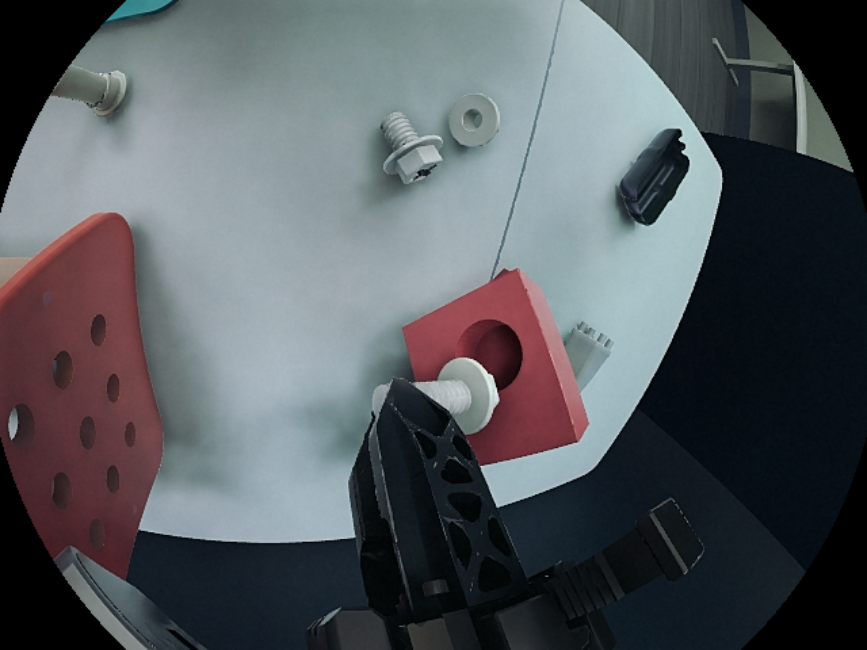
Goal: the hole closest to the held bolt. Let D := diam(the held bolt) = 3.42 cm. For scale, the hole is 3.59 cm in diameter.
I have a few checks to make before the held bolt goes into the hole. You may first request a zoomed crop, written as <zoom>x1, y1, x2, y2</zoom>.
<zoom>320, 260, 580, 520</zoom>
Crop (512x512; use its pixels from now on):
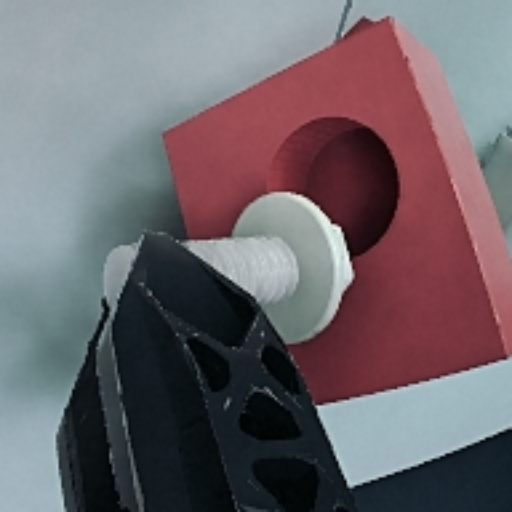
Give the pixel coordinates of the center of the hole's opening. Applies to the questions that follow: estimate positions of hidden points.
(329, 189)
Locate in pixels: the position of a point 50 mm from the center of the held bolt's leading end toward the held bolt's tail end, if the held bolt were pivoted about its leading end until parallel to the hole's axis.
(186, 283)
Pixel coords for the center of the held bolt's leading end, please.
(316, 263)
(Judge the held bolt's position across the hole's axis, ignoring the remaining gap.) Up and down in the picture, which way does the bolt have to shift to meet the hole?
Up
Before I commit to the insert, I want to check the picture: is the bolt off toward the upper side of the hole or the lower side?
It's off toward the lower side in the picture.
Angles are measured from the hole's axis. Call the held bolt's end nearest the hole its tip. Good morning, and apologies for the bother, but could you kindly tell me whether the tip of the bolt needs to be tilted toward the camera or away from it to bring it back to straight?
Away
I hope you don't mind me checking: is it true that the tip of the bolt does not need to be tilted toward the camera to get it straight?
Yes
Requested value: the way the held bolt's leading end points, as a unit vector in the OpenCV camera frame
[0.75, 0.07, 0.65]
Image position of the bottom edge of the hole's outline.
(332, 262)
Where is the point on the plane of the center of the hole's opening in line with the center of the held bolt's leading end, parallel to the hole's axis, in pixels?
(324, 262)
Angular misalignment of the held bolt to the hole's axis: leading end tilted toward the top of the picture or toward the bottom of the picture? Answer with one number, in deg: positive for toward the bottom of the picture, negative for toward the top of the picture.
-1
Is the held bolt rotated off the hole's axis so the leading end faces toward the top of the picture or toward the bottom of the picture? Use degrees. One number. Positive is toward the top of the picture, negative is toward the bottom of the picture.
+1
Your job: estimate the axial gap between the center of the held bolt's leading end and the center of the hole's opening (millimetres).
4.6 mm
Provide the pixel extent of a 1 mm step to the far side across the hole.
3.7
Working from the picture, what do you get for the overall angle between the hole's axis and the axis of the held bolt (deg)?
15°
